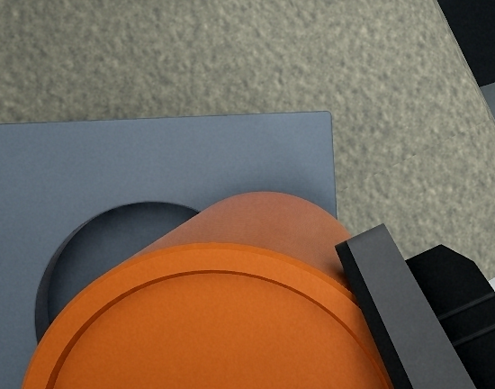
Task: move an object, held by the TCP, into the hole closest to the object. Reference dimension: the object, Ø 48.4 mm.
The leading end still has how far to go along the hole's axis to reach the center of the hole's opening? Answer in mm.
Unclear when looking along the axis: about 0 to 18 mm. A side view would settle it.
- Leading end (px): x=264, y=296
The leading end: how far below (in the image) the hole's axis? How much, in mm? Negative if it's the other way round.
-5
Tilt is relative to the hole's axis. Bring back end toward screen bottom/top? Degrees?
Toward screen top, 4°
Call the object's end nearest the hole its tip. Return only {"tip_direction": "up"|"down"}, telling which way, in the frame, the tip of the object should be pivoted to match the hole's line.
{"tip_direction": "down"}
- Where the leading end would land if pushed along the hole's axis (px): x=260, y=292
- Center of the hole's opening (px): x=151, y=314
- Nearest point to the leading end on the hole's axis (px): x=152, y=319
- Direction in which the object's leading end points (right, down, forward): [0.08, -0.08, 0.99]
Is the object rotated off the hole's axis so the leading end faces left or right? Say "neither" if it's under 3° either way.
Right
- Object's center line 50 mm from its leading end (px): x=242, y=366
